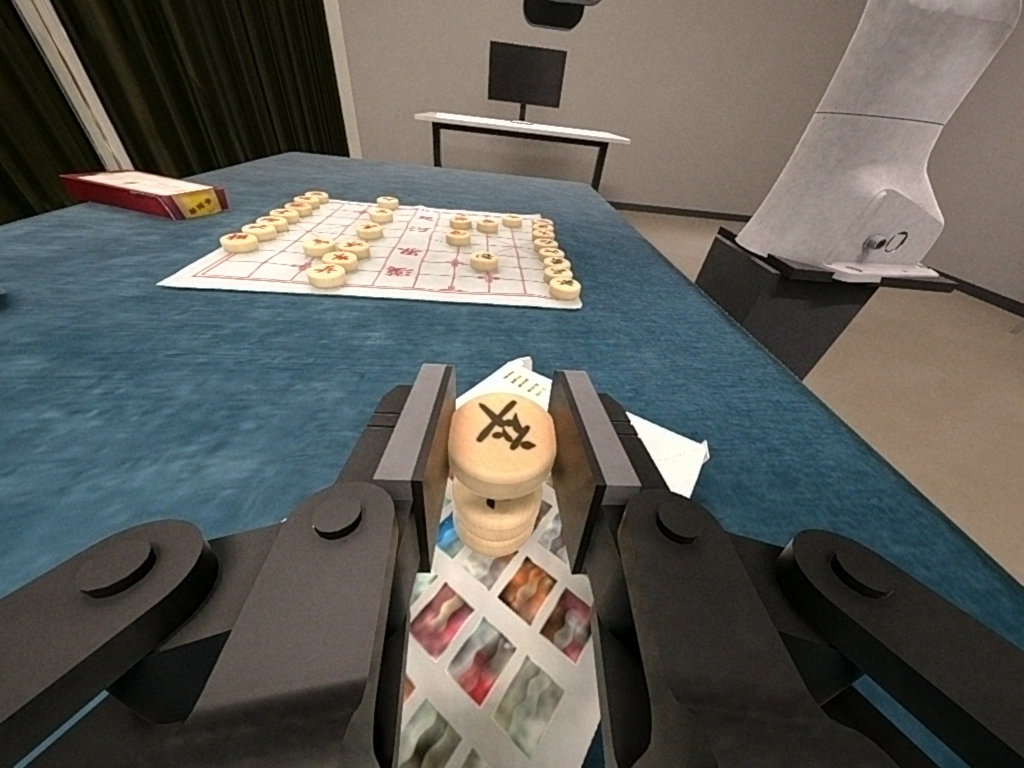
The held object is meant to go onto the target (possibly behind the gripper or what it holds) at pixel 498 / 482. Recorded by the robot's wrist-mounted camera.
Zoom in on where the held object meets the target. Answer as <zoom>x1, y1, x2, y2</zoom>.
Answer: <zoom>370, 400, 580, 610</zoom>
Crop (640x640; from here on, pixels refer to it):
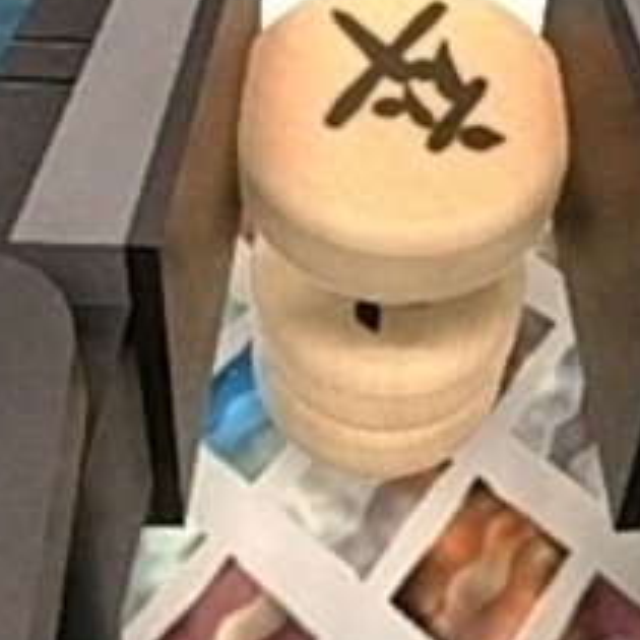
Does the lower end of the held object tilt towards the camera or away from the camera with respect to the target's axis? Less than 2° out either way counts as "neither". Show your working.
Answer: Lower end at x=398, y=163
10 mm back along its center line: x=405, y=84
If it were straight, that would be at x=408, y=77
The difference has a component of 7.2 px towards the camera
At about 9.95 px/mm, that's 7.2 / 9.95 = 0.7 mm
Its top leans asin(0.7 / 10) = 4° that way, so its lower end points away from the camera
Answer: away
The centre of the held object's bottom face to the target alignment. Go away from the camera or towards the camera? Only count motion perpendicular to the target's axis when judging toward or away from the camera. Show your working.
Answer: Lower end at x=398, y=163, target at x=391, y=249
Gap along the axis ≈ 15.8 mm
Pushed straight on, it lands at x=385, y=276
Its miss has a component of 26.8 px towards the camera
Scale that way ≈ 9.59 px/mm
Offset = 26.8 / 9.59 = 2.8 mm
Answer: away
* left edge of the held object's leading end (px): x=240, y=146
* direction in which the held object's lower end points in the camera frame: [-0.08, 0.72, 0.69]
